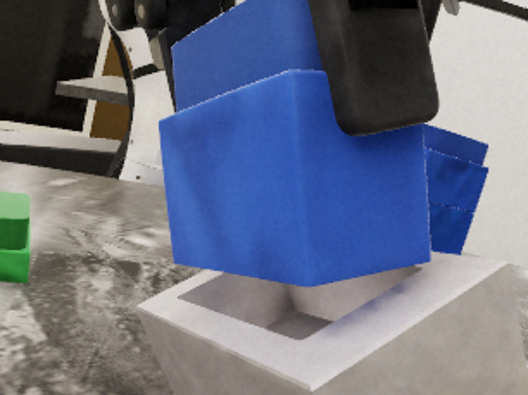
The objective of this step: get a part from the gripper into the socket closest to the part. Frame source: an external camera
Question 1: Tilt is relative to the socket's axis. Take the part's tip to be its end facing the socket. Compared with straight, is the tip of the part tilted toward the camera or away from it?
The tip is tilted 7.3° toward the camera.
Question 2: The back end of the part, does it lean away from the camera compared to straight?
Yes
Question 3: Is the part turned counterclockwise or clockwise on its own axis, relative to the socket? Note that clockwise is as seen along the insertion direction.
Counterclockwise
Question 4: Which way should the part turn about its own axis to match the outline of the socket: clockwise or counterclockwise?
Clockwise
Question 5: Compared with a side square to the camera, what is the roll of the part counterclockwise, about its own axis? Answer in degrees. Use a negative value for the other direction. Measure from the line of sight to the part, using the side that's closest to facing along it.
32.0
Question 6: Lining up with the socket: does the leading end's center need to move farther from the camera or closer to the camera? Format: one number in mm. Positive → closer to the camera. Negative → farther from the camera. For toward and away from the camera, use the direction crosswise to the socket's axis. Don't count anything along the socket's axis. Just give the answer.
-6
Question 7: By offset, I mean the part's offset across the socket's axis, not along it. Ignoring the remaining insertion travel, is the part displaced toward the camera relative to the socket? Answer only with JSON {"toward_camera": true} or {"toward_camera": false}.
{"toward_camera": true}
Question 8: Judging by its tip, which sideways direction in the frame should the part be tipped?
Right
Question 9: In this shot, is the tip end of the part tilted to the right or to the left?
It's tilted to the left.
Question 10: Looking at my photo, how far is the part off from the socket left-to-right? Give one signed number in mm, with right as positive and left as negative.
+3 mm
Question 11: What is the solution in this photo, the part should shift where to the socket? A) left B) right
A
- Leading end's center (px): [286, 261]
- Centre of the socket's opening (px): [283, 283]
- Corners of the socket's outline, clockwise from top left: [175, 297], [272, 248], [425, 267], [300, 341]
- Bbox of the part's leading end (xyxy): [172, 245, 434, 288]
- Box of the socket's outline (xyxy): [175, 248, 425, 341]
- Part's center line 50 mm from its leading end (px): [267, 45]
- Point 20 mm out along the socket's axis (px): [255, 206]
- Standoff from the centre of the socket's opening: 7 mm
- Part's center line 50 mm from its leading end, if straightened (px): [214, 51]
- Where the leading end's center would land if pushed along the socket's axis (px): [295, 287]
